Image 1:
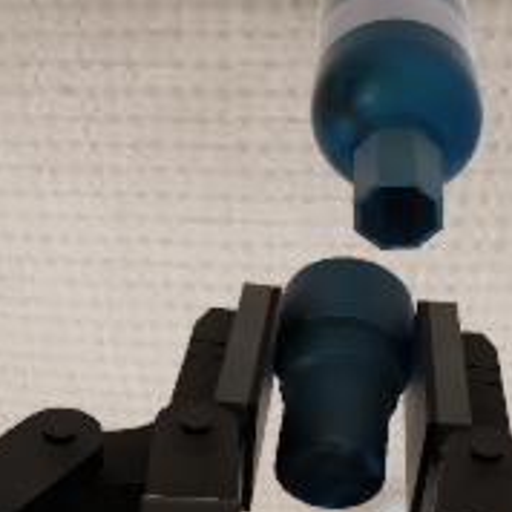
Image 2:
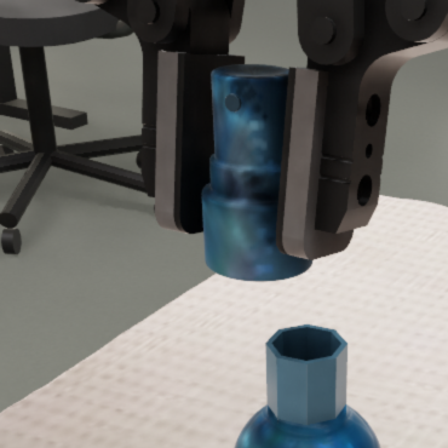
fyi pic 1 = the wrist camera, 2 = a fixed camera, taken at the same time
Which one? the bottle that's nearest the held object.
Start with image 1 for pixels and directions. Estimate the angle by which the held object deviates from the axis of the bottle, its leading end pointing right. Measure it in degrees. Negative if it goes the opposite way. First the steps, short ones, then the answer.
Leading end at (348, 305)
30 mm back along its center line: (340, 425)
If it were straight, that would be at (342, 432)
The difference has a component of 2.9 px left
At about 6.15 px/mm, that's 2.9 / 6.15 = 0.5 mm
Its rear end leans asin(0.5 / 30) = 1° that way, so its leading end points right
Answer: 1

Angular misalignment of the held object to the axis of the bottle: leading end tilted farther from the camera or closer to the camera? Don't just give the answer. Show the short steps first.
Leading end at (348, 305)
30 mm back along its center line: (340, 425)
If it were straight, that would be at (342, 432)
The difference has a component of 6.3 px closer to the camera
At about 3.76 px/mm, that's 6.3 / 3.76 = 1.7 mm
Its rear end leans asin(1.7 / 30) = 3° that way, so its leading end points farther from the camera
Answer: farther

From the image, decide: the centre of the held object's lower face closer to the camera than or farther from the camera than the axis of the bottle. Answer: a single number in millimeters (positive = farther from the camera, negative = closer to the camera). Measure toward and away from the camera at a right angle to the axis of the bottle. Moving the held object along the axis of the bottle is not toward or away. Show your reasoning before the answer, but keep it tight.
Image 1: leading end at (348, 305), bottle at (398, 216)
Image 2: leading end at (259, 263), bottle at (306, 342)
Let g be the gap along the axis, d the offset away from image 1's camera, and s the offset to the right in image 1
s ≈ -9.3 mm
In image 1 it looks 16.3 mm out along the axis: 0.64 g + 0.77 d + 0.03 s = 16.3
In image 2 it looks 17.7 mm out along the axis: 0.88 g - 0.43 d - 0.2 s = 17.7
Solving: g = 20.3 mm, d = 4.7 mm
Answer: 4.7
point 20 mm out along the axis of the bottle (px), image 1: (399, 286)
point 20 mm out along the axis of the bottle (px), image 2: (306, 263)
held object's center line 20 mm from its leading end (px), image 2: (257, 175)
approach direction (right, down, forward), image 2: [-0.03, 0.86, 0.51]
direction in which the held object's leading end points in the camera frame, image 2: [-0.04, 0.89, 0.46]
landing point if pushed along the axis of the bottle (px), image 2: (261, 343)
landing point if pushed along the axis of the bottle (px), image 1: (351, 234)
